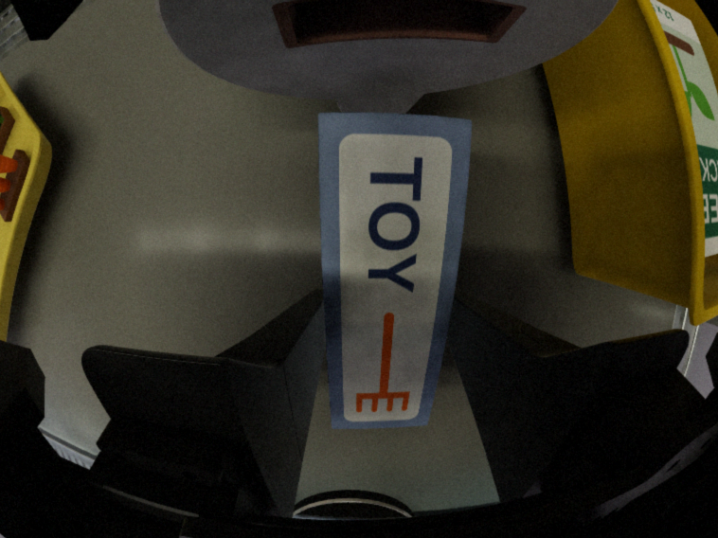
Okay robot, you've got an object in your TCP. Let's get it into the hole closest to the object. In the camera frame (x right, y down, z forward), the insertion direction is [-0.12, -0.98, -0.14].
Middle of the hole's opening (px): [403, 17]
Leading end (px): [394, 114]
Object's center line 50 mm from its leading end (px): [389, 276]
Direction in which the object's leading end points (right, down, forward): [0.01, -0.91, -0.42]
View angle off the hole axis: 54.2°
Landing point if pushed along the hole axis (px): [388, 75]

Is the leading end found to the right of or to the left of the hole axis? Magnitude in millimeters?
Left, 6.0 mm

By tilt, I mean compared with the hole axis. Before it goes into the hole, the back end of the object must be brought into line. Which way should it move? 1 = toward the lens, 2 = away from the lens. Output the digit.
1

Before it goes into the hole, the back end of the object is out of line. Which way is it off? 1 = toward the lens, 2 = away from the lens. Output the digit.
2

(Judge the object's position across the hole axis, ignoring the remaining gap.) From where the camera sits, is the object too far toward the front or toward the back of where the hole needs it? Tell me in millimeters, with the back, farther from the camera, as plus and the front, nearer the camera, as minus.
+28.5 mm

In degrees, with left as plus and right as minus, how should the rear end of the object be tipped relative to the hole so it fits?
-9.8°

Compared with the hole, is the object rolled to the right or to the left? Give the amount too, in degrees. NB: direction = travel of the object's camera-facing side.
Left, 1.3°

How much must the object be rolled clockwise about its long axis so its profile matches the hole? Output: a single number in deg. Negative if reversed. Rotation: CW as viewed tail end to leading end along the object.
+1.3
